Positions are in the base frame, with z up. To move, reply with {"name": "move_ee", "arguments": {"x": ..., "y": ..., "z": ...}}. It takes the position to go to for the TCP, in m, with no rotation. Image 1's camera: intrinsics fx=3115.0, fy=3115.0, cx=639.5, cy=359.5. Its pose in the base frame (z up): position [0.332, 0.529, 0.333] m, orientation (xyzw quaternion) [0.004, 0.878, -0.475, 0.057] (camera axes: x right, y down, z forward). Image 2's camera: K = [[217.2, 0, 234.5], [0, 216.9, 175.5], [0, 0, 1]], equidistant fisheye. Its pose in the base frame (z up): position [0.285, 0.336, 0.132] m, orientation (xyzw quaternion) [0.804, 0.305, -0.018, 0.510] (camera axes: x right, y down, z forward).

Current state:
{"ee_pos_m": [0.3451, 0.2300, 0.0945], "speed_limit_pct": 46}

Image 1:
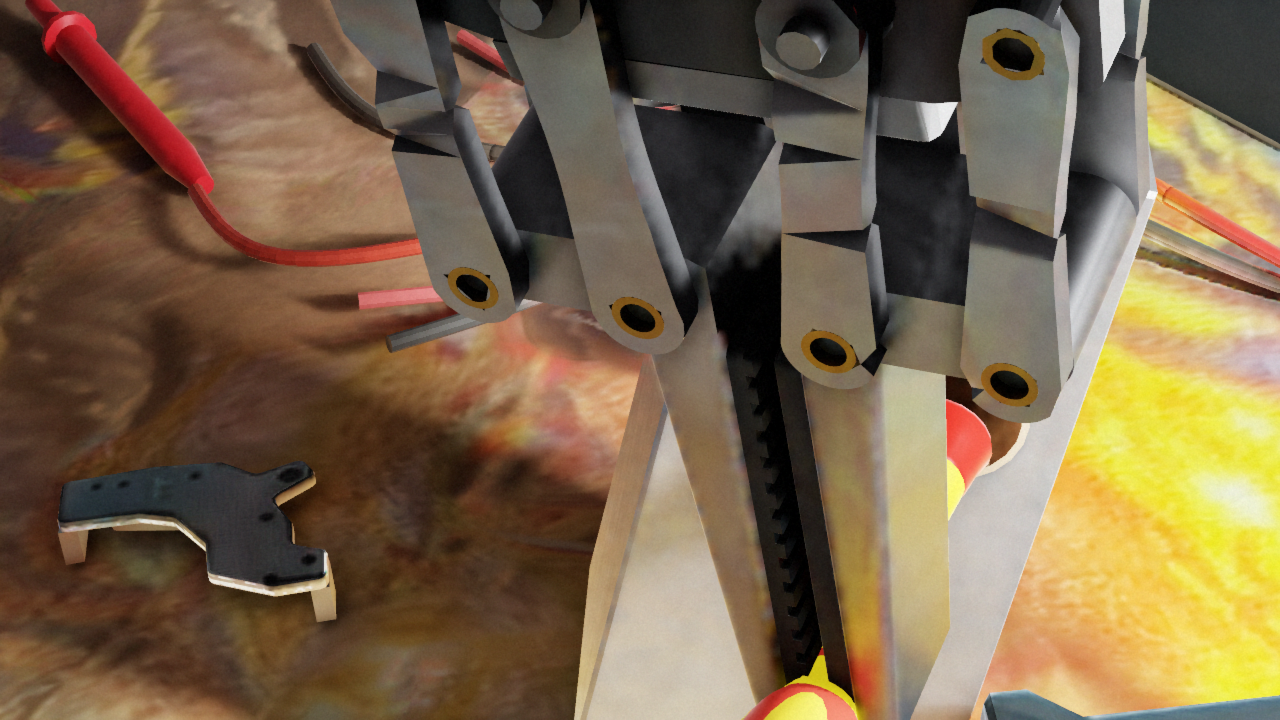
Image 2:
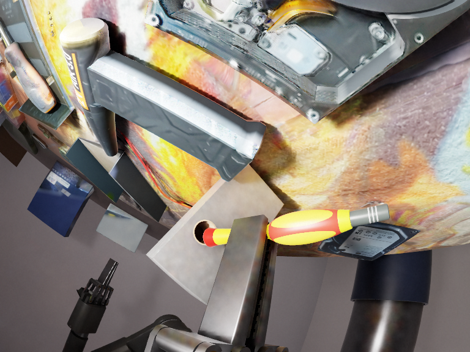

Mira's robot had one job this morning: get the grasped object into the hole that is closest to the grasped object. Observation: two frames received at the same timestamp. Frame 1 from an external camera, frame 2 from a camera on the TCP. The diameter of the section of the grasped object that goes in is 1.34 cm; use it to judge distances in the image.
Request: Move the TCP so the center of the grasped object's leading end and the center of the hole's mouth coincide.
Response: {"name": "move_ee", "arguments": {"x": 0.3434, "y": 0.2236, "z": 0.0910}}
